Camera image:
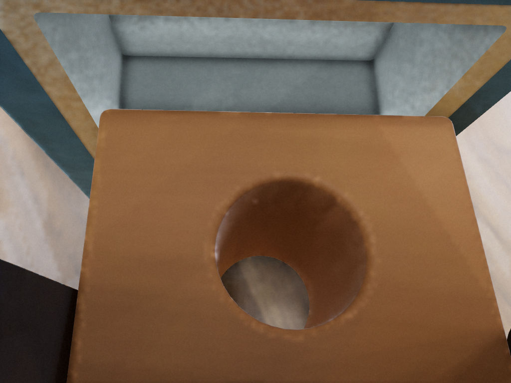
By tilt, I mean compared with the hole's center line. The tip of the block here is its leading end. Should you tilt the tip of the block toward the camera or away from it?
toward
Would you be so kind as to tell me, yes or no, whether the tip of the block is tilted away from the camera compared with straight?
Yes
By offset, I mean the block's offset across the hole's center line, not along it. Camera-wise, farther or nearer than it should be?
Farther
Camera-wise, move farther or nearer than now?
Nearer
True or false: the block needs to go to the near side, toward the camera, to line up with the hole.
True
